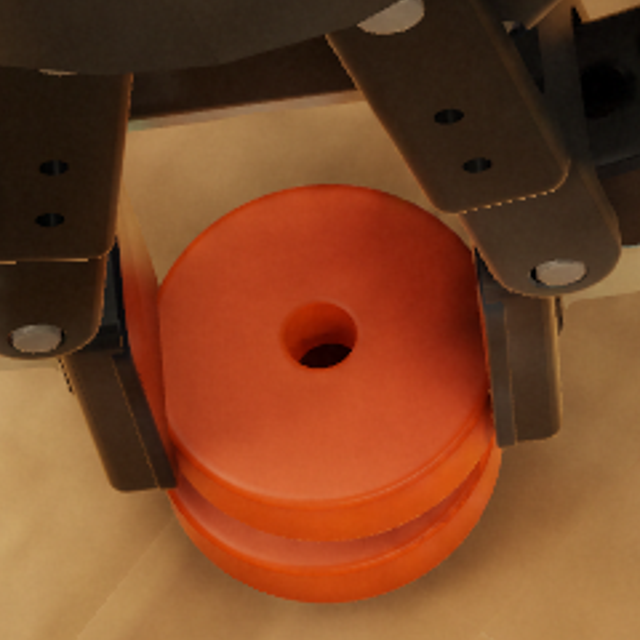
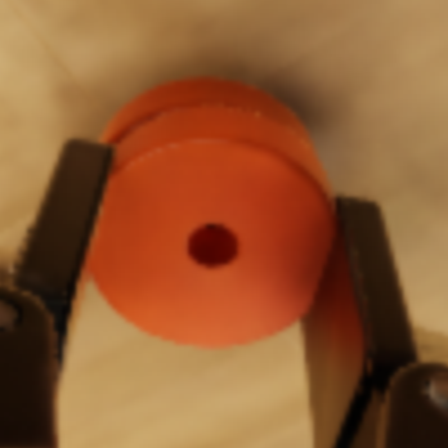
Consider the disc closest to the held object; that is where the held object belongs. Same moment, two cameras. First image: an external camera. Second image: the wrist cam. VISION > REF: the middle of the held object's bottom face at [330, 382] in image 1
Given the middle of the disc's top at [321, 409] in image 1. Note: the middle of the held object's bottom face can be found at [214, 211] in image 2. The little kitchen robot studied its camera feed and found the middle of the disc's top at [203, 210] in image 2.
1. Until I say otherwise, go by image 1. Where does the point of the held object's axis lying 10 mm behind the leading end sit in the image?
[321, 341]

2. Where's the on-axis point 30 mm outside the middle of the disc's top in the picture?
[288, 291]

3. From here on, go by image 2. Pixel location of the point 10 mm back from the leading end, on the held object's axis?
[212, 249]

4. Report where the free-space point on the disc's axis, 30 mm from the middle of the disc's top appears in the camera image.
[190, 343]

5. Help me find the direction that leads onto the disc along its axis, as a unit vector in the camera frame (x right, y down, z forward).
[-0.03, -0.47, 0.88]

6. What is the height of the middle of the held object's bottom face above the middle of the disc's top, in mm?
2.5 mm

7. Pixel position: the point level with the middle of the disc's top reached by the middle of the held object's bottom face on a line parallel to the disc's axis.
[215, 201]

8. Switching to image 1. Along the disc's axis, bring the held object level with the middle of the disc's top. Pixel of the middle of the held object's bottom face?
[333, 391]

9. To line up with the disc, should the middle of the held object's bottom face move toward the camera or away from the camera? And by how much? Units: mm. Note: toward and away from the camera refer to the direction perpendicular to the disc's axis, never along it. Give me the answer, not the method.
toward, 1.6 mm

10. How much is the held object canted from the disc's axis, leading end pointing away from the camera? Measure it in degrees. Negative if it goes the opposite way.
-1

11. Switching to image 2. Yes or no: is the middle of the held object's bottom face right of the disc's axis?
yes

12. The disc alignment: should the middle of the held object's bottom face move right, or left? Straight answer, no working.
left

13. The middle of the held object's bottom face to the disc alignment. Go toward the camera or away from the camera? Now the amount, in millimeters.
away, 1.6 mm

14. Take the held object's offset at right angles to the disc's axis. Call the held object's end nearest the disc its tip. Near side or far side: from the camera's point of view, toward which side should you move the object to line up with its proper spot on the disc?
Far side

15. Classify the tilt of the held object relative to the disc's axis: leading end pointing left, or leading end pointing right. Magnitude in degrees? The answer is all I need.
left, 1°
